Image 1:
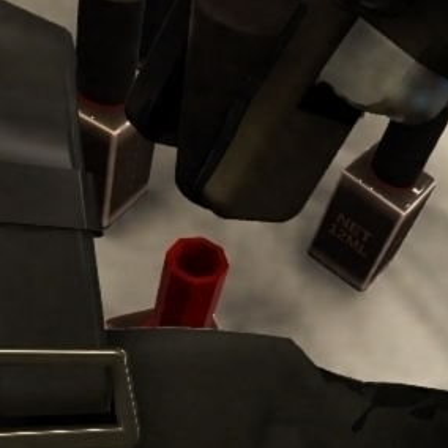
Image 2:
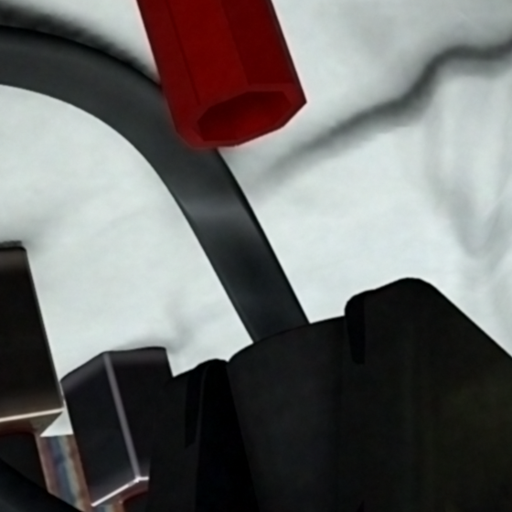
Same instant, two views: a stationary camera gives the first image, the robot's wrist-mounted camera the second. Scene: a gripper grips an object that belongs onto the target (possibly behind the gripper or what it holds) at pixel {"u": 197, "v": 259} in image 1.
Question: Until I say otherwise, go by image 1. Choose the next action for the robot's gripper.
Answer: Tilt the object's back end 4° right and 3° toward the camera, pivoting on its leading end. Then slide it straight on.
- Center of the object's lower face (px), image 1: (222, 182)
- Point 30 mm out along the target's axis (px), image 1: (226, 150)
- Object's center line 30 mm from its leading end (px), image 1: (247, 32)
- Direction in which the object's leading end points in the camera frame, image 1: [-0.28, 0.67, 0.69]
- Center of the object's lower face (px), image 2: (320, 340)
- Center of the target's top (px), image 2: (242, 116)
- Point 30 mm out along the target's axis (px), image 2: (342, 423)
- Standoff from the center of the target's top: 22.7 mm
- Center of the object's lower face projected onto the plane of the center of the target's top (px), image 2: (245, 113)
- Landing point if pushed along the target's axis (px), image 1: (201, 261)
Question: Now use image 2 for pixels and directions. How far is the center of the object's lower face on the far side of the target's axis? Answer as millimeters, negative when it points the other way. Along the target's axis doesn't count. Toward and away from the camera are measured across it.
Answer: -0.6
